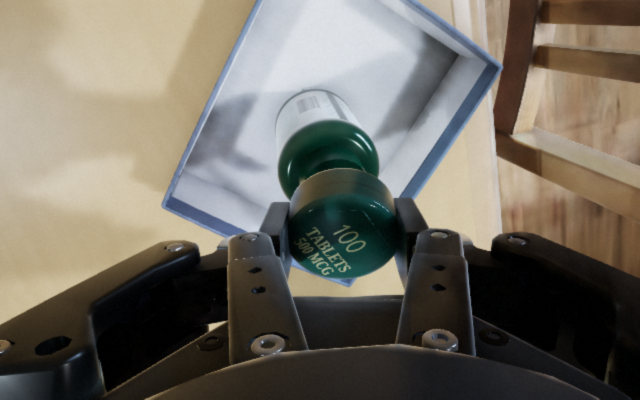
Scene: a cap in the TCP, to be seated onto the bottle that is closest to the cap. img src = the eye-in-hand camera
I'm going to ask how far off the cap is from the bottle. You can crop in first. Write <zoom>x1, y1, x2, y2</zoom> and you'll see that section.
<zoom>240, 90, 440, 290</zoom>
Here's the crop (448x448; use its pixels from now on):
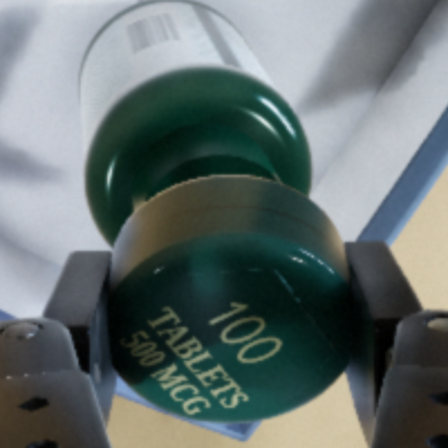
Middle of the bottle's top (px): (216, 229)
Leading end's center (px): (227, 269)
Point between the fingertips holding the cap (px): (228, 304)
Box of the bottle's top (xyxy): [138, 154, 294, 298]
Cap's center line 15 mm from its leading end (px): (230, 330)
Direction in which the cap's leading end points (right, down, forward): [0.01, -0.62, 0.78]
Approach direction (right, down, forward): [-0.10, -0.42, 0.90]
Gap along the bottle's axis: 28.9 mm
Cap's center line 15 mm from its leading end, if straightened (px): (242, 312)
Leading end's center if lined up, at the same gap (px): (239, 298)
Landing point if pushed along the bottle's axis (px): (205, 203)

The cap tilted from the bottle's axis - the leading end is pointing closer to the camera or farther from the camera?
Closer

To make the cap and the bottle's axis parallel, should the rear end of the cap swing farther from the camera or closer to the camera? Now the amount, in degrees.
Closer, 10.8°

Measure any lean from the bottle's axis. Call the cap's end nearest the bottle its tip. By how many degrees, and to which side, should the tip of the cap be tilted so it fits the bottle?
9.9° to the left

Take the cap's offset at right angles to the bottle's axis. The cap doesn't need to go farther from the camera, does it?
Yes, it does.

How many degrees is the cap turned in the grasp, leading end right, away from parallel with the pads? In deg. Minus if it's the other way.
-0.4
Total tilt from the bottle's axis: 14.6°
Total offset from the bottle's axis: 6.0 mm
